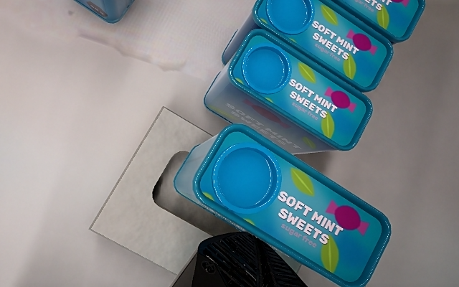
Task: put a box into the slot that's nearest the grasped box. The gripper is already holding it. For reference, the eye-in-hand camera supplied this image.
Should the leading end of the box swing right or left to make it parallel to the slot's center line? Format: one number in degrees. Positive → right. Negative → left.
0.4
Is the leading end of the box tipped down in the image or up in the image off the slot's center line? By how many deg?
down, 1.4 degrees
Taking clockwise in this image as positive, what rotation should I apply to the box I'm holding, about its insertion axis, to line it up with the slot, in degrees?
-1.6°
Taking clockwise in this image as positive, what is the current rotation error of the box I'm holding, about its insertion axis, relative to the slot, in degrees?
+1.6°
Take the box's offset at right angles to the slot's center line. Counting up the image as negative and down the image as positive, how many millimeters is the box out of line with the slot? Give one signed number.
-6.1 mm
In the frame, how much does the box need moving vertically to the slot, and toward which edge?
6.1 mm, toward the bottom edge
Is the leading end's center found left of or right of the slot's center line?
right
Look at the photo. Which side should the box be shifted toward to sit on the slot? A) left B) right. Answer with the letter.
A
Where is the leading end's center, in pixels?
x=239, y=197
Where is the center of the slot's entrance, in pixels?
x=221, y=205
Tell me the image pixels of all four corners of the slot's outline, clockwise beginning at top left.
x=178, y=145, x=291, y=211, x=263, y=264, x=146, y=199
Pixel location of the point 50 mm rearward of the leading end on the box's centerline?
x=262, y=201
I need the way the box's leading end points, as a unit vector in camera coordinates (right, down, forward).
[-0.21, 0.09, 0.97]
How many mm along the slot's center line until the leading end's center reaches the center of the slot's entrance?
Hard to tell when looking along the axis: roughly 0 to 16 mm. A look from the side would settle it.
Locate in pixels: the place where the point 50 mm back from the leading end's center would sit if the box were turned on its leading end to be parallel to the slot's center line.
x=261, y=204
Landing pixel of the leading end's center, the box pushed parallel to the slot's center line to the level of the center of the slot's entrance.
x=235, y=196
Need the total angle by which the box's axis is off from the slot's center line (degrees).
1.5 degrees
